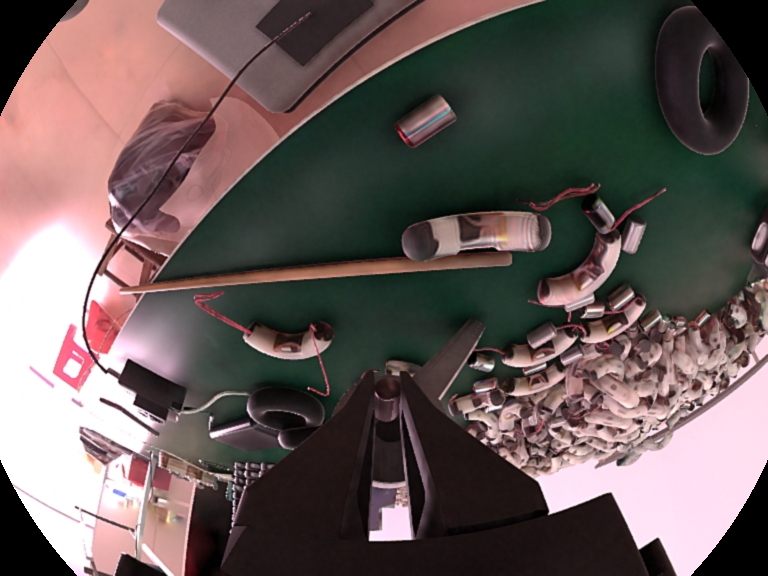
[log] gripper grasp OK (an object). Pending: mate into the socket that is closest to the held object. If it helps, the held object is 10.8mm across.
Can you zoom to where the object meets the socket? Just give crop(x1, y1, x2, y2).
crop(330, 360, 430, 460)
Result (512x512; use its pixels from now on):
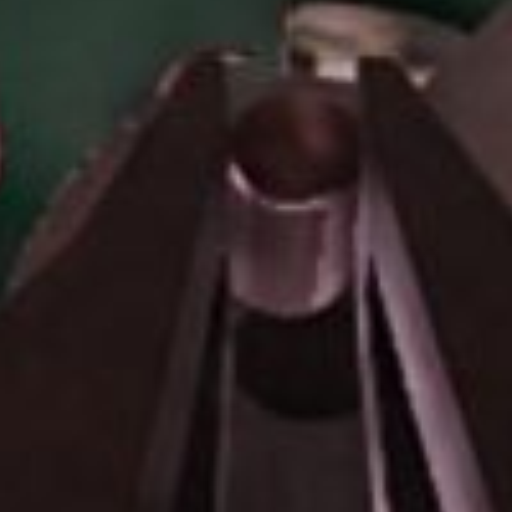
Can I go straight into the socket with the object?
No. Swing the object's rear end 9° toward the viewer, pivoting on its leading end. Move the object 3.2 mm to the right and 5.0 mm toward the viewer. Then push it straight in.
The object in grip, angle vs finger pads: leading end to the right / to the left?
Left
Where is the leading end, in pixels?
[286, 263]
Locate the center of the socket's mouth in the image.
[310, 336]
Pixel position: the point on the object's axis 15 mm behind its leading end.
[296, 167]
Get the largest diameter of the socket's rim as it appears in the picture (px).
181 px
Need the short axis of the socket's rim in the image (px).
165 px
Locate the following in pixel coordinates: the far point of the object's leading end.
[296, 211]
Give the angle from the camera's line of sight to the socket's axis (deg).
19°
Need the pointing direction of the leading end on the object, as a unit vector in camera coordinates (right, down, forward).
[-0.05, 0.81, 0.58]
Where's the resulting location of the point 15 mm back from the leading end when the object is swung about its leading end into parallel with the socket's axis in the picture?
[296, 194]
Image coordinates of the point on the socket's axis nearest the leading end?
[314, 322]
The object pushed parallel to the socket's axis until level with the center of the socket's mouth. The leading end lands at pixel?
[283, 278]
